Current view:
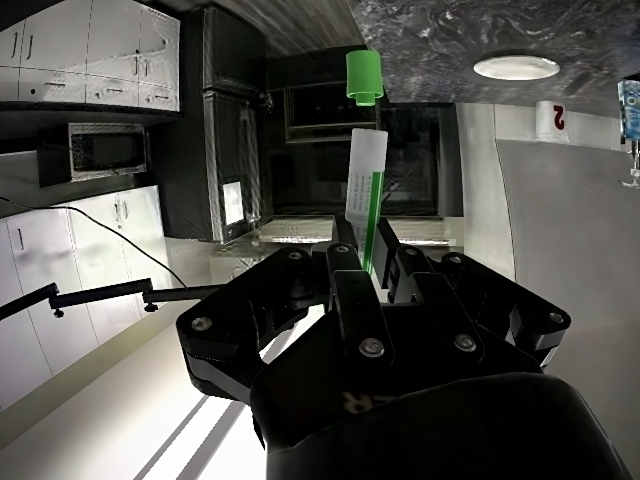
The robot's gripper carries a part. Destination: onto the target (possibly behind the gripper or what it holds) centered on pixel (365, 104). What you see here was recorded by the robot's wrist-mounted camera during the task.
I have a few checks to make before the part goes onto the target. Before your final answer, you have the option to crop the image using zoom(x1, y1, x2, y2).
zoom(310, 90, 440, 220)
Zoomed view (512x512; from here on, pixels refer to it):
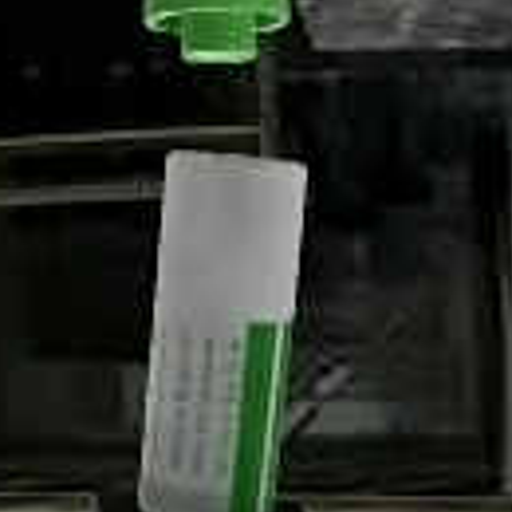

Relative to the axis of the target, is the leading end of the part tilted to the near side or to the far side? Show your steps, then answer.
If it were straight, the part would be seen about 85° from end-on
It's seen about 91° from end-on
Its back end leans 91 - 85 = 6° to the far side, so its leading end points to the near side
Final answer: near side

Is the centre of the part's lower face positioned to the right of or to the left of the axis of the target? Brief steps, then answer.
Leading end at (237, 156), target at (219, 58)
Gap along the axis ≈ 13.8 mm
Pushed straight on, it lands at (232, 45)
Its miss has a component of 13.7 px right
Scale that way ≈ 8.05 px/mm
Offset = 13.7 / 8.05 = 1.7 mm
Final answer: right

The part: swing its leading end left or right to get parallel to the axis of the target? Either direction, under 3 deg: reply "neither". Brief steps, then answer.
Leading end at (237, 156)
30 mm back along its center line: (216, 396)
If it were straight, that would be at (244, 402)
The difference has a component of 28.1 px left
At about 8.08 px/mm, that's 28.1 / 8.08 = 3.5 mm
Its back end leans asin(3.5 / 30) = 7° that way, so its leading end points right
Final answer: left

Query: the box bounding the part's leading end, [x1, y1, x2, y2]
[167, 150, 306, 164]

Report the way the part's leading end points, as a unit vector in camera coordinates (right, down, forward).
[0.06, -0.93, -0.36]

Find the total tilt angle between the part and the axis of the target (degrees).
9
